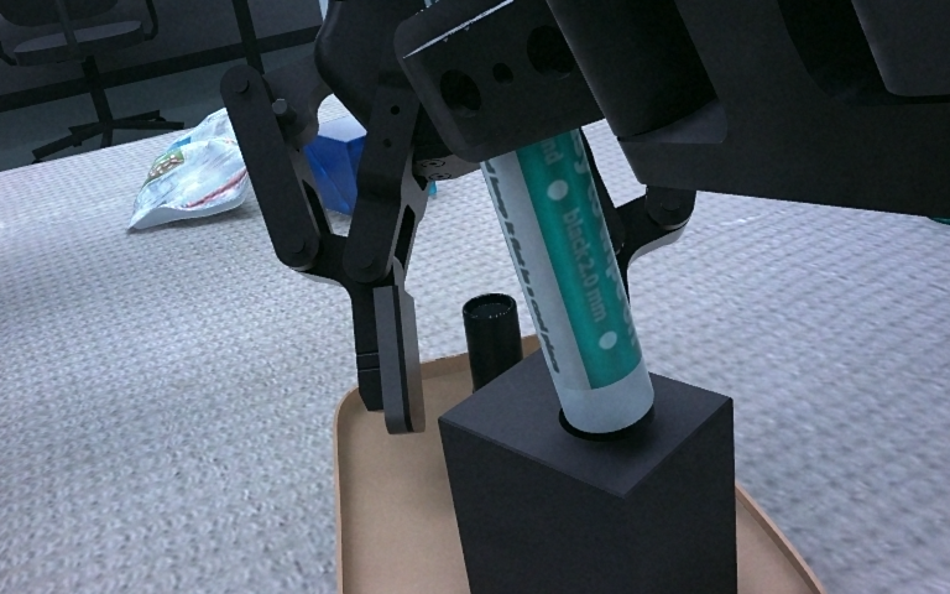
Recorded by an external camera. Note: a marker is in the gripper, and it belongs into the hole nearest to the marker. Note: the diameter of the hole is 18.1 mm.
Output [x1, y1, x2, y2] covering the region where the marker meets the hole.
[330, 30, 850, 550]
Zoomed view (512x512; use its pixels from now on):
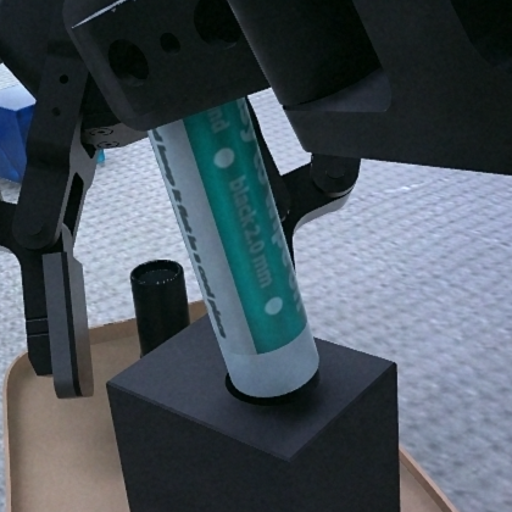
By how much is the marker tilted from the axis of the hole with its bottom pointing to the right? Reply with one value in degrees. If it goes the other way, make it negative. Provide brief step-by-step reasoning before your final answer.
Bottom at (275, 369)
30 mm back along its center line: (232, 231)
If it were straight, that would be at (261, 221)
The difference has a component of 29.9 px to the left
At about 5.92 px/mm, that's 29.9 / 5.92 = 5.1 mm
Its rear end leans asin(5.1 / 30) = 10° that way, so its bottom points to the right
Final answer: 10
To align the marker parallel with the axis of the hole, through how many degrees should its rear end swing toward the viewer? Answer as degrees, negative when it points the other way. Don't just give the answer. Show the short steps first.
If it were straight, the marker would be seen about 57° from end-on
It's seen about 54° from end-on
Its rear end leans 57 - 54 = 3° toward the viewer, so its bottom points away from the viewer
Final answer: -3
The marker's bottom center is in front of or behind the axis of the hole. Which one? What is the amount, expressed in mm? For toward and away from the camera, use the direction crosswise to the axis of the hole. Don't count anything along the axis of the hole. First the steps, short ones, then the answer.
Bottom at (275, 369), hole at (272, 378)
Gap along the axis ≈ 4.9 mm
Pushed straight in, it lands at (277, 390)
Its miss has a component of 13.2 px toward the viewer
Scale that way ≈ 2.99 px/mm
Offset = 13.2 / 2.99 = 4.4 mm
Final answer: in front, 4.4 mm
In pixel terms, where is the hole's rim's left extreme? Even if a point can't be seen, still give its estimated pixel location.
(224, 381)
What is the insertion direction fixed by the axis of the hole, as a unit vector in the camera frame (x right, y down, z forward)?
[0.14, 0.89, 0.43]
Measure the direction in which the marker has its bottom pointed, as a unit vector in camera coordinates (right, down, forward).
[0.31, 0.83, 0.46]
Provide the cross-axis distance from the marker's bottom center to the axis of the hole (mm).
4.5 mm
